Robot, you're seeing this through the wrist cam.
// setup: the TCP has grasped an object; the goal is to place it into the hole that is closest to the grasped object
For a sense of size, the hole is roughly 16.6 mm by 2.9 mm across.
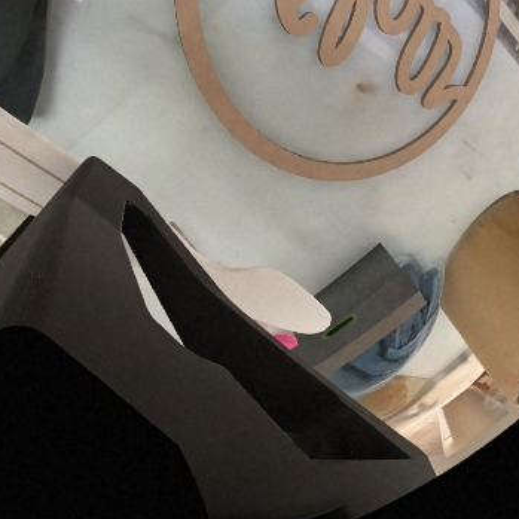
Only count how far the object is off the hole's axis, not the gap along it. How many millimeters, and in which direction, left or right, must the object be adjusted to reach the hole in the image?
3 mm, left

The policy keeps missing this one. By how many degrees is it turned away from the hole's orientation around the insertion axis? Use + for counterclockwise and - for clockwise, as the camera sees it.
6°

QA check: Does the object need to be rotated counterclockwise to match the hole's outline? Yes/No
No

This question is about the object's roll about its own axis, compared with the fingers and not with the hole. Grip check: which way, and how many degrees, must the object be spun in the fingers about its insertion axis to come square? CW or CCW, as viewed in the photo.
CW 6°

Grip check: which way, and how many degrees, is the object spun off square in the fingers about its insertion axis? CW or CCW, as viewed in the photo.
CCW 6°

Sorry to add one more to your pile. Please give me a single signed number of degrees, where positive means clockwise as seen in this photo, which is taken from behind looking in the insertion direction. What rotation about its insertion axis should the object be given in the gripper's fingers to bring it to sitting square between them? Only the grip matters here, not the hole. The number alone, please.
6

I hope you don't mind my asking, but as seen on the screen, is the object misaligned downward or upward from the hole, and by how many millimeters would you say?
Downward, 9 mm

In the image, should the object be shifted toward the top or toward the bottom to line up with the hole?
Toward the top

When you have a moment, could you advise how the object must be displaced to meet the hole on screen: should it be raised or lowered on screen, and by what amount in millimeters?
Raised, 9 mm
